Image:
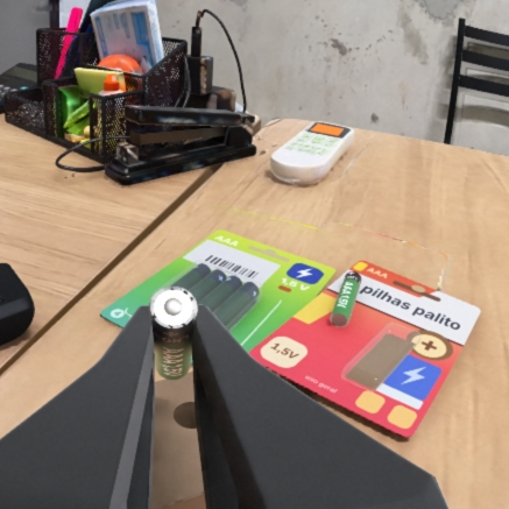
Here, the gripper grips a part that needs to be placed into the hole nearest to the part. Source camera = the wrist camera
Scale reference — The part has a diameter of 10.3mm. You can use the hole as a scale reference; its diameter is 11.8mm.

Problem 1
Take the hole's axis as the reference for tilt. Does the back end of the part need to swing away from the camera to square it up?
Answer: Yes
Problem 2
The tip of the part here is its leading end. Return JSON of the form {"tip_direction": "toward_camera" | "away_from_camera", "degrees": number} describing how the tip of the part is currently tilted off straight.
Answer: {"tip_direction": "away_from_camera", "degrees": 31}
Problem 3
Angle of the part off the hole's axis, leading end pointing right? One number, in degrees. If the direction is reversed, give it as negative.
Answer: -1
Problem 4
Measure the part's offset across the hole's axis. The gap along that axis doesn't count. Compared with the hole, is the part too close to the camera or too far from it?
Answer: Too close
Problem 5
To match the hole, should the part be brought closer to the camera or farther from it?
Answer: Farther
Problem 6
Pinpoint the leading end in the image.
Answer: (172, 363)
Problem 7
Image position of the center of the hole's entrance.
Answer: (191, 414)
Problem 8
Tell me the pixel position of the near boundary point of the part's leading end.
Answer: (171, 380)
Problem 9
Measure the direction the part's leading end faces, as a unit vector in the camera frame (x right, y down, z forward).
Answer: [-0.05, 0.57, 0.82]
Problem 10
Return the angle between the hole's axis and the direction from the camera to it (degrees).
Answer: 41 degrees
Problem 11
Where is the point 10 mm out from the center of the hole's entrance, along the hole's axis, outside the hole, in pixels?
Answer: (192, 394)
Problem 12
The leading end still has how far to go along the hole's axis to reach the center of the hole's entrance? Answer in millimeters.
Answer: 25.3 mm
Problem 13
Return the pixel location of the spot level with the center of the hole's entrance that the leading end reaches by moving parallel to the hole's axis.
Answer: (172, 419)
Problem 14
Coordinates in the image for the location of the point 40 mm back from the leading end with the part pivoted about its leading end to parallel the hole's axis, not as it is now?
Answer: (173, 243)
